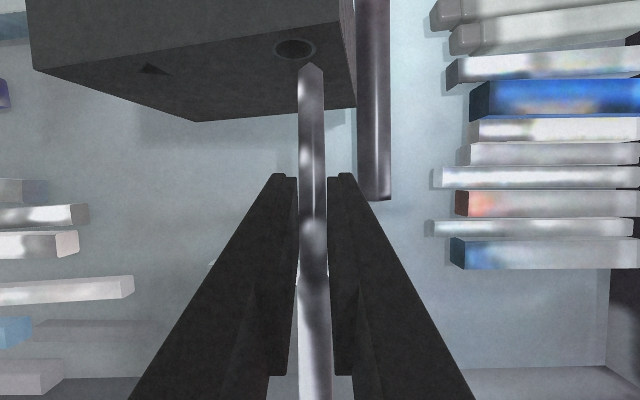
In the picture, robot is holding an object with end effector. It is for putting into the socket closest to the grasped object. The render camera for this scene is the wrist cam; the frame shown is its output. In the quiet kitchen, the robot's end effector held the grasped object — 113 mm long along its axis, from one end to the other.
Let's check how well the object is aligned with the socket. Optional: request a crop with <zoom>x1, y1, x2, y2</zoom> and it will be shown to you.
<zoom>260, 10, 440, 190</zoom>
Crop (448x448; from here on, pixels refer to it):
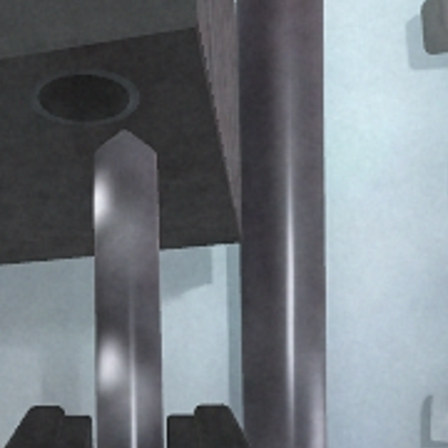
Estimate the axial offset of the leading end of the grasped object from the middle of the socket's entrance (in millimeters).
3.8
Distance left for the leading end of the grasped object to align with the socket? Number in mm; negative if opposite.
4.9
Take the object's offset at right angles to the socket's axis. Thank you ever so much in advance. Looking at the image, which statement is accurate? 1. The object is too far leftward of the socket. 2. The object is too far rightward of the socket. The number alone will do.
2
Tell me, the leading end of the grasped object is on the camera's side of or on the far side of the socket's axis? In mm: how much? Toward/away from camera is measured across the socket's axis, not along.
0.5 mm to the far side
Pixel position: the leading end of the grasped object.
(124, 132)
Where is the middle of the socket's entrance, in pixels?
(84, 99)
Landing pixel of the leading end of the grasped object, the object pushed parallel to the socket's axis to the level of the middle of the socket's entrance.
(123, 101)
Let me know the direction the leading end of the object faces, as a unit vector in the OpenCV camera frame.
[-0.02, -1.00, 0.05]
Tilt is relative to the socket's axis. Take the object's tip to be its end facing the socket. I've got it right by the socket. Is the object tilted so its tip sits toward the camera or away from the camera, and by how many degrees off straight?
Tip away from the camera, 7.3°
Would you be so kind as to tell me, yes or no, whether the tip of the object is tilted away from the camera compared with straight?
Yes
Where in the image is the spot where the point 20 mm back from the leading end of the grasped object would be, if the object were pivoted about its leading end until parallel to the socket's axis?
(130, 293)
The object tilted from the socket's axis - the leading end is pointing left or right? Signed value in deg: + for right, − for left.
1.3
